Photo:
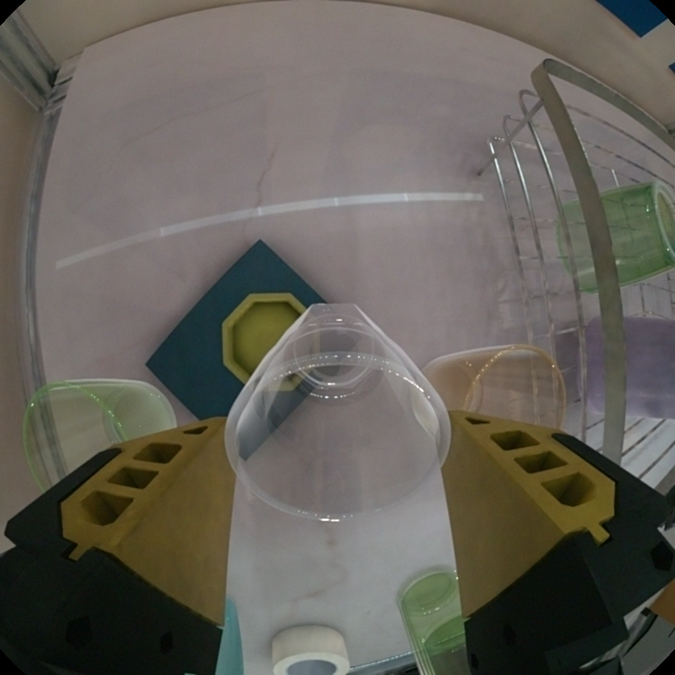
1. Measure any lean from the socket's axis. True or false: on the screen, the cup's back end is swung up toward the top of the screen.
False
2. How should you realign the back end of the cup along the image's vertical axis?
Tilt it up
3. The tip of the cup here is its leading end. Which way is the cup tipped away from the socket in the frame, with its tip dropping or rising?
rising
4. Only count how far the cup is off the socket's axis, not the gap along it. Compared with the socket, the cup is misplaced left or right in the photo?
Right
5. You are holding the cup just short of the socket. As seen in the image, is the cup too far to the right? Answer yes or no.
Yes
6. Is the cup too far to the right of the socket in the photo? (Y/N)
Y
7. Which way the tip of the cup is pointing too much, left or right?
It points too much to the right.
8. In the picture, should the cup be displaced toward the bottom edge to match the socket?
No
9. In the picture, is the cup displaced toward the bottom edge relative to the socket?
Yes
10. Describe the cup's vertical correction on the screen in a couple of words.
Move it up
